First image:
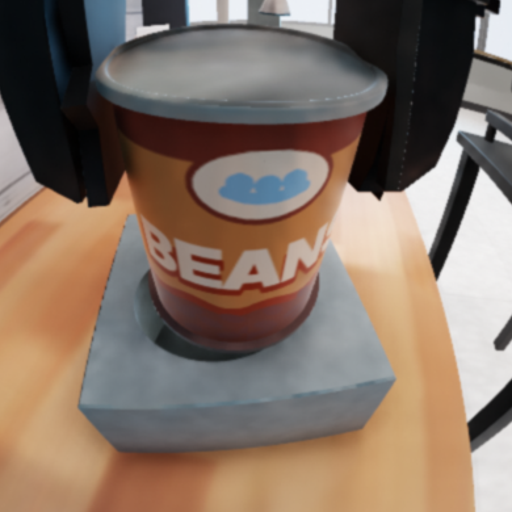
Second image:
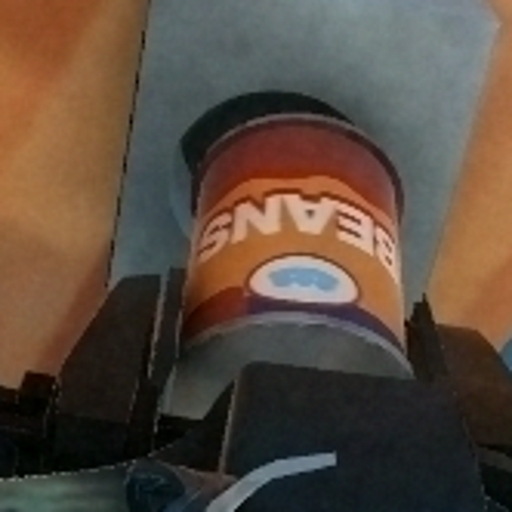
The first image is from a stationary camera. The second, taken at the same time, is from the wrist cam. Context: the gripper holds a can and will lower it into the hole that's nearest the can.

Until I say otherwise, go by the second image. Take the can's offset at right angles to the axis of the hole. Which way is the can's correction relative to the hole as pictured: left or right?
Left

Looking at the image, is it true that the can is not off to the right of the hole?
No

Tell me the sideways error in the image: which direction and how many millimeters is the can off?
Right, 5 mm

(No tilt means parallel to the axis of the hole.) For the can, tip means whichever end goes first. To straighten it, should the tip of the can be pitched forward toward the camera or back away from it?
The tip should be pitched back away from the camera.

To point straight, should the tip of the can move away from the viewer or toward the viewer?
away

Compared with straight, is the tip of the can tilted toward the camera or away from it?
The tip is tilted 12° toward the camera.
